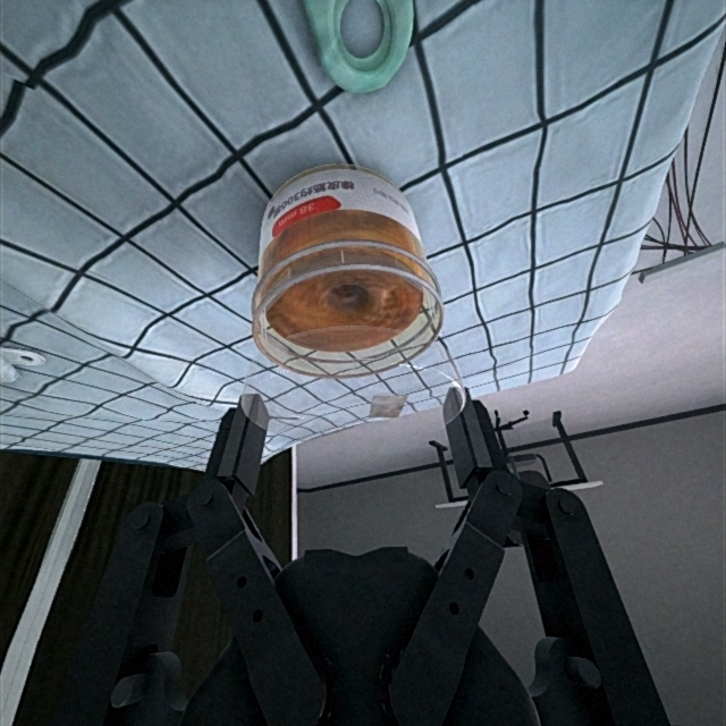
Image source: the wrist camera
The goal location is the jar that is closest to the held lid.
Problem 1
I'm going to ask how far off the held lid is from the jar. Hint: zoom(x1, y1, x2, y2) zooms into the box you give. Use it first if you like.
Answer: zoom(190, 180, 530, 520)
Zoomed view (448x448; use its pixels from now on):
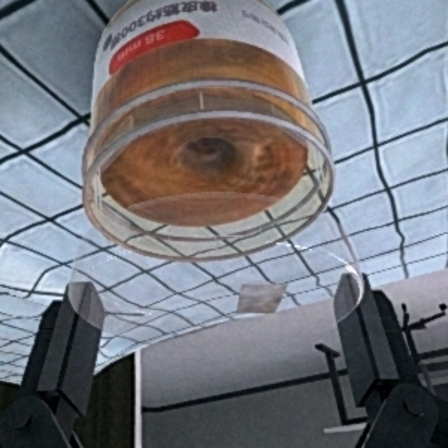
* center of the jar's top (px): (212, 208)
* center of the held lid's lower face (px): (217, 275)
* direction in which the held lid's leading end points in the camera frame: [-0.03, -0.86, 0.51]
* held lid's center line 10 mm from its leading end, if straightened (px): (220, 304)
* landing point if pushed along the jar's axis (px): (210, 214)
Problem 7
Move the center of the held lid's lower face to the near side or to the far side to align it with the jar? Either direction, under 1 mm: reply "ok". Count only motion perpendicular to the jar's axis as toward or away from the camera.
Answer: near side
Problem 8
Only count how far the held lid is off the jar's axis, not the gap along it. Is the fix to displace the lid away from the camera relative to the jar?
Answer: No
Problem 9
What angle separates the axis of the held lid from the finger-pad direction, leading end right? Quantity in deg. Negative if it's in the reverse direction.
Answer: 0
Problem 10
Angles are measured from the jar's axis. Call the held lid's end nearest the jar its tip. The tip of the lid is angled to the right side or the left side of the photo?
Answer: It is angled to the right side.
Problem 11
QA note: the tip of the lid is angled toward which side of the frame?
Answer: Right
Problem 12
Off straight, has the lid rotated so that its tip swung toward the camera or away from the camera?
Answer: Away from the camera
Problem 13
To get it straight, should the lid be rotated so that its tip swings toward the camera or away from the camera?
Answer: Toward the camera
